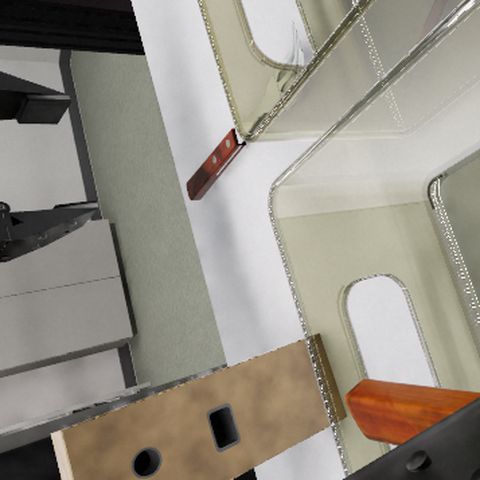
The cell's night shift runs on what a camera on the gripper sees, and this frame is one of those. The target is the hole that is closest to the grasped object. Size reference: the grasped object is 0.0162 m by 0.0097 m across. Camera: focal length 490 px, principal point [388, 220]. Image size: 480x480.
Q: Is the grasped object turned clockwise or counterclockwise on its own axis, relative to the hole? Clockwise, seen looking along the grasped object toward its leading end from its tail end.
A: counterclockwise
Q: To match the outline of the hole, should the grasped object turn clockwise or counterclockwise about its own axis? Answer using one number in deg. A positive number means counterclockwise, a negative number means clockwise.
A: -16.2
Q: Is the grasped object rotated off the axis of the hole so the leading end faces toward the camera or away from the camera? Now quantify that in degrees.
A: away, 1.6°
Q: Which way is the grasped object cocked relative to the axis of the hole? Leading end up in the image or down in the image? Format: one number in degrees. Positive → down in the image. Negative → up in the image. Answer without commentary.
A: -8.6
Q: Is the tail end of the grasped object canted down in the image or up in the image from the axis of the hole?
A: down
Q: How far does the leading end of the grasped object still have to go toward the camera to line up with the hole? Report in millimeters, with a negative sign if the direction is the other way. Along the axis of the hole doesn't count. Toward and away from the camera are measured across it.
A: -2.0
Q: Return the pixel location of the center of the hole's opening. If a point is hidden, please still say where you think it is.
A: [223, 427]
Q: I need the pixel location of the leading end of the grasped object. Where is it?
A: [364, 408]
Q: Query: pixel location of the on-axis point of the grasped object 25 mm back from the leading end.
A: [416, 417]
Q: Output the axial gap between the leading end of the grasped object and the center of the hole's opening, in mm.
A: 124.7 mm
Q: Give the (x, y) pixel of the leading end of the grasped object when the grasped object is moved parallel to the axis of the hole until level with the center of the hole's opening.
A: [219, 425]
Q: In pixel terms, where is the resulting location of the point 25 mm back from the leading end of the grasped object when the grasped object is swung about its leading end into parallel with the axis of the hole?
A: [417, 401]
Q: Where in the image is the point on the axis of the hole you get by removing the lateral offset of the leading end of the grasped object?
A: [369, 410]
